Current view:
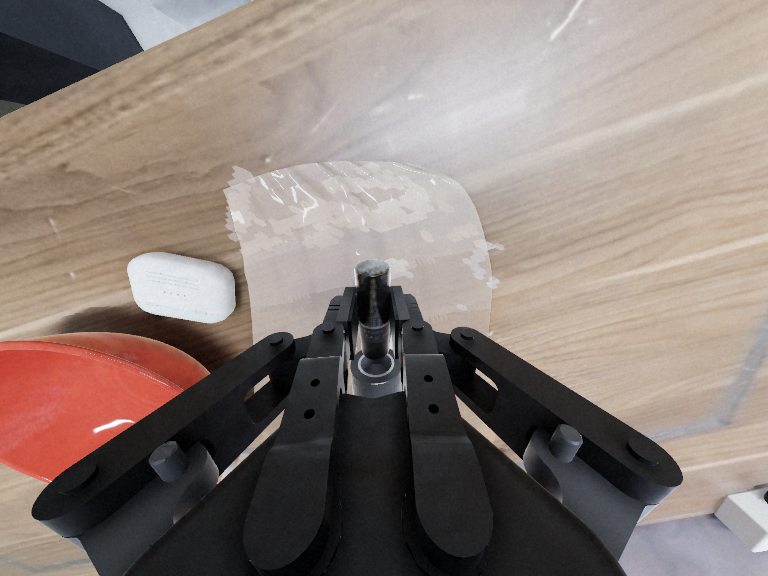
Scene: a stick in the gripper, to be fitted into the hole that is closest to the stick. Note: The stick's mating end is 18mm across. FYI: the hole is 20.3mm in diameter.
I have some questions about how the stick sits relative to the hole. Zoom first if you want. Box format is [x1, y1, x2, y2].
[280, 240, 440, 400]
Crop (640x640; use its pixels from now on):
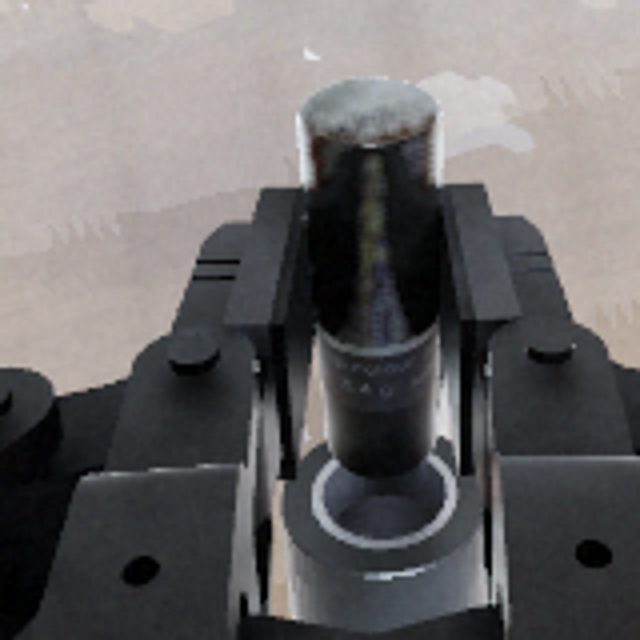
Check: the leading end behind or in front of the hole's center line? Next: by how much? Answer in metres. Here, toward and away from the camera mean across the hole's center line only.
Behind, 0.0043 m
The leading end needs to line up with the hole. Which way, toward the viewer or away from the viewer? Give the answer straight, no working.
Toward
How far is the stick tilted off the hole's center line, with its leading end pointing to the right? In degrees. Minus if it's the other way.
0
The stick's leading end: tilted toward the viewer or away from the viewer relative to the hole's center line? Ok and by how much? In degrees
Away, 9°
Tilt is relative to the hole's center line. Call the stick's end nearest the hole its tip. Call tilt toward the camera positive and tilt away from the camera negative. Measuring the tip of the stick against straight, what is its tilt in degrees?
-9°
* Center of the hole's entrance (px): (384, 491)
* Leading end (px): (381, 437)
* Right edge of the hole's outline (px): (446, 488)
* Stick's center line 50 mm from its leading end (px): (372, 184)
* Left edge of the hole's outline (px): (321, 495)
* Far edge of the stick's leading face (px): (380, 396)
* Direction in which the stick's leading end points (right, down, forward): [0.00, 0.82, 0.57]
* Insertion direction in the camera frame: [0.01, 0.90, 0.43]
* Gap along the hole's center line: 0.0076 m
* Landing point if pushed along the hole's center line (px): (383, 473)
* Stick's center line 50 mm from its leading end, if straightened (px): (371, 157)
